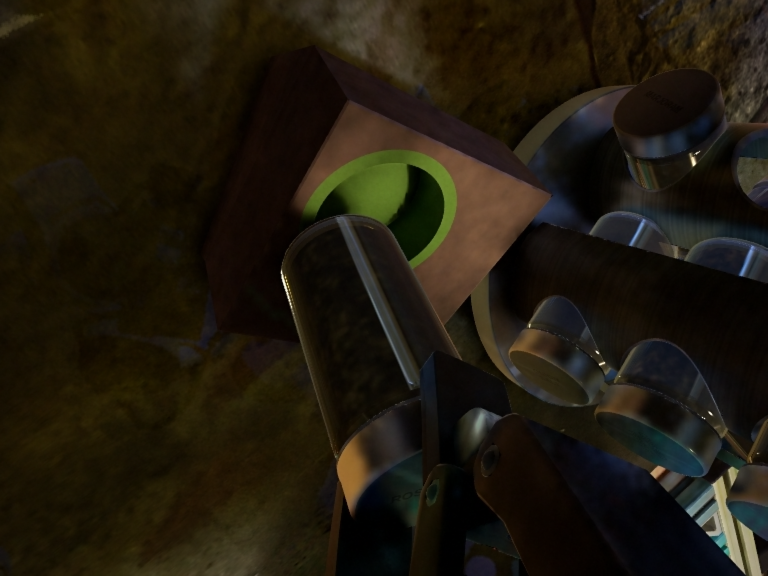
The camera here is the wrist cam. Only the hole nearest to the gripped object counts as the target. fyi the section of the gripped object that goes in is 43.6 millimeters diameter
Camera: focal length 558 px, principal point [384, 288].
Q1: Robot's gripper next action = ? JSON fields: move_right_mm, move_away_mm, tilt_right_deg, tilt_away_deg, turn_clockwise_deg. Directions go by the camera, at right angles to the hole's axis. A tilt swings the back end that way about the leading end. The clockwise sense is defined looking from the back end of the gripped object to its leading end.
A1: {"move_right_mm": 19.1, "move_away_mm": -6.4, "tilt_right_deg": 0, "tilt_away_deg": 1, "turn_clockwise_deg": 0}
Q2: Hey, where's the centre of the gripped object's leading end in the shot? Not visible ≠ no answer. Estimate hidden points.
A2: [339, 259]
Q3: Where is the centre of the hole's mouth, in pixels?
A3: [380, 223]
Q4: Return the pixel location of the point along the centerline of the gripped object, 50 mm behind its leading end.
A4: [382, 363]
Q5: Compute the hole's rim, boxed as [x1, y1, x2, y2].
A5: [313, 163, 444, 275]
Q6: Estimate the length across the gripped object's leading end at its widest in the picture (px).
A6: 116 px
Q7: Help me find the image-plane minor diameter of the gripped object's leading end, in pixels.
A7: 84 px
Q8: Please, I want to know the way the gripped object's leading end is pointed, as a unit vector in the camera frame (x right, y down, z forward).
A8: [-0.32, -0.67, 0.67]
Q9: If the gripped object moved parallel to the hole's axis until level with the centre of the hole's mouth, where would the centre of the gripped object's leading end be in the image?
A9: [338, 258]
